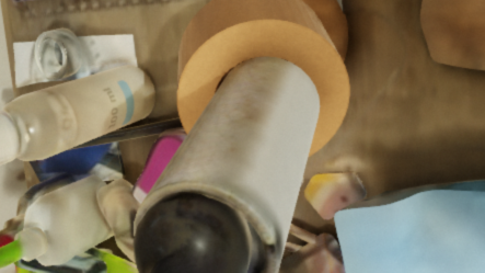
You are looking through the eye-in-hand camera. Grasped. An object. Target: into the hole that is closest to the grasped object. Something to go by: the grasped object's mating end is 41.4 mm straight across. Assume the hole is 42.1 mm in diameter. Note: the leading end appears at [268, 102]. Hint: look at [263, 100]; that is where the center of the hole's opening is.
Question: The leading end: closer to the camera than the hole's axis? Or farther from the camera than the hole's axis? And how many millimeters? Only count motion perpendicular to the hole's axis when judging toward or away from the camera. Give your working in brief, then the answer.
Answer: Leading end at [268, 102], hole at [263, 100]
Gap along the axis ≈ 7.9 mm
Pushed straight in, it lands at [266, 93]
Its miss has a component of 6.4 px closer to the camera
Scale that way ≈ 2.04 px/mm
Offset = 6.4 / 2.04 = 3.1 mm
=> 3.1 mm closer
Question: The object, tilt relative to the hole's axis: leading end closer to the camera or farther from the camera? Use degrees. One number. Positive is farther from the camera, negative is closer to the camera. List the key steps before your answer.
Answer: Leading end at [268, 102]
50 mm back along its center line: [244, 161]
If it were straight, that would be at [287, 175]
The difference has a component of 18.3 px closer to the camera
At about 2.44 px/mm, that's 18.3 / 2.44 = 7.5 mm
Its back end leans asin(7.5 / 50) = 9° that way, so its leading end points farther from the camera
=> +9
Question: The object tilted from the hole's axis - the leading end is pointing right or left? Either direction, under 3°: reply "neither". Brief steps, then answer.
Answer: Leading end at [268, 102]
50 mm back along its center line: [244, 161]
If it were straight, that would be at [287, 175]
The difference has a component of 38.2 px left
At about 2.99 px/mm, that's 38.2 / 2.99 = 12.8 mm
Its back end leans asin(12.8 / 50) = 15° that way, so its leading end points right
=> right
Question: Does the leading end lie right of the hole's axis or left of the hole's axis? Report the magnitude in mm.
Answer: 2.2 mm right
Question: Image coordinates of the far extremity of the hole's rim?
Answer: [272, 141]
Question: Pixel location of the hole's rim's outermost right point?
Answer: [312, 89]
